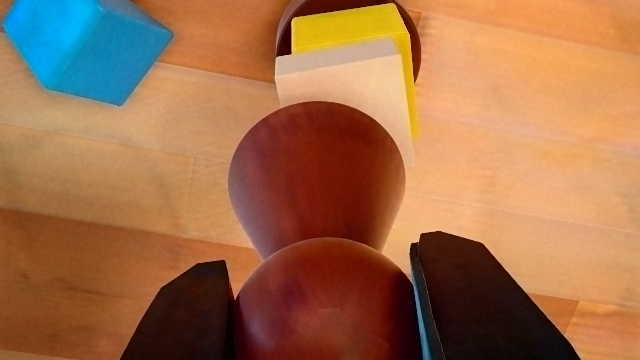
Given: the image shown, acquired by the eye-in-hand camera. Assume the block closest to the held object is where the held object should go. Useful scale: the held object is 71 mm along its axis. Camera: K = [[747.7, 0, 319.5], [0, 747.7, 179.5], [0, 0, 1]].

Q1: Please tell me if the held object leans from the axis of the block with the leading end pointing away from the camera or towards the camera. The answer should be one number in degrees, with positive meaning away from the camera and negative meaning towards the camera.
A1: 0.9
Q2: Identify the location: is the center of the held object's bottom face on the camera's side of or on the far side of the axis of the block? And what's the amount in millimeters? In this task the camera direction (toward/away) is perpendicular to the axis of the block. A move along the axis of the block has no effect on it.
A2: 9 mm to the far side
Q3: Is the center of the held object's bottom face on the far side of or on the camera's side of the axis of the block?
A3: Far side
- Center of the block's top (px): (347, 124)
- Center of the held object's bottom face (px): (316, 182)
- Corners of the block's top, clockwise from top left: (273, 76), (402, 53), (417, 168), (297, 189)
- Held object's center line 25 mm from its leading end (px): (321, 239)
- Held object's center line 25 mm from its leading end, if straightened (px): (320, 241)
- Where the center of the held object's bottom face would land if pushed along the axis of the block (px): (315, 164)
